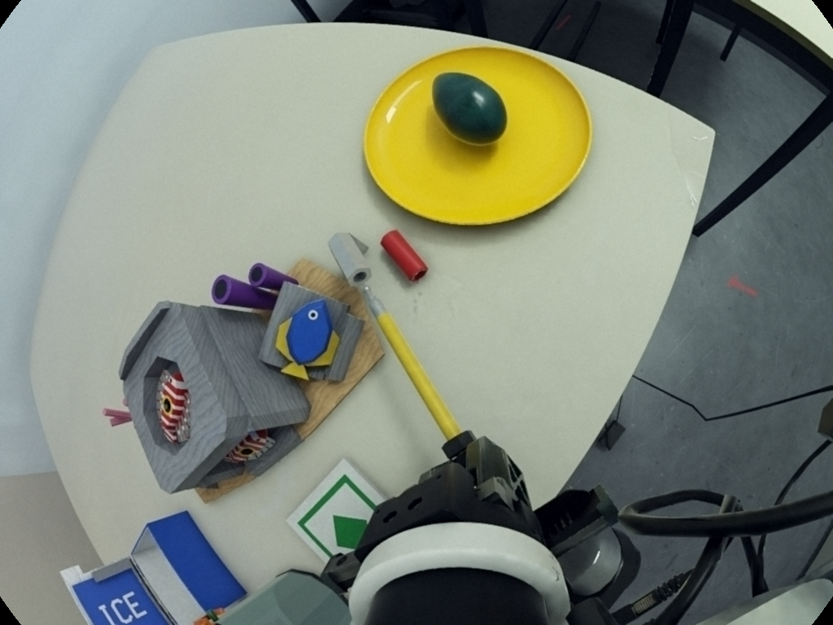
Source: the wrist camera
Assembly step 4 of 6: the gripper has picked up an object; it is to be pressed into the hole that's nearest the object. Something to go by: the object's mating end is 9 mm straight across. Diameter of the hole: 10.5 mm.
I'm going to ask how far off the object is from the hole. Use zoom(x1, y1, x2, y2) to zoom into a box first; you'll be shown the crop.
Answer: zoom(320, 230, 420, 330)
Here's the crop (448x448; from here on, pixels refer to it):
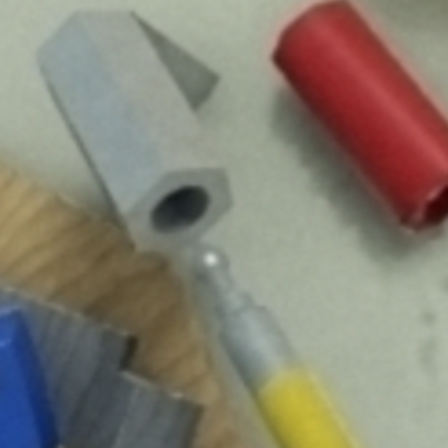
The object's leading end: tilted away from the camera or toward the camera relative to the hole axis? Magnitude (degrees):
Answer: toward, 1 degree
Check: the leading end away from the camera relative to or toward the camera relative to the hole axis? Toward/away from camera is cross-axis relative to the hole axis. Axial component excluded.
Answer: toward
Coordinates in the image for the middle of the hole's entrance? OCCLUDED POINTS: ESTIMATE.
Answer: [180, 209]
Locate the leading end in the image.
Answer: [198, 244]
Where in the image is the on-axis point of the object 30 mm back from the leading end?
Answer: [283, 390]
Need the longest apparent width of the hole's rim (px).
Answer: 66 px
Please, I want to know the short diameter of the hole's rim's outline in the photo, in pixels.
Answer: 40 px
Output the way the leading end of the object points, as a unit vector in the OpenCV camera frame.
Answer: [-0.49, -0.74, 0.46]
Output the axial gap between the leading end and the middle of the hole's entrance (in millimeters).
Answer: 9.2 mm
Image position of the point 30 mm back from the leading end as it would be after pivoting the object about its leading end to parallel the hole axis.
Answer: [283, 388]
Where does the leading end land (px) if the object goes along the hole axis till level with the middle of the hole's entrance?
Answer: [174, 203]
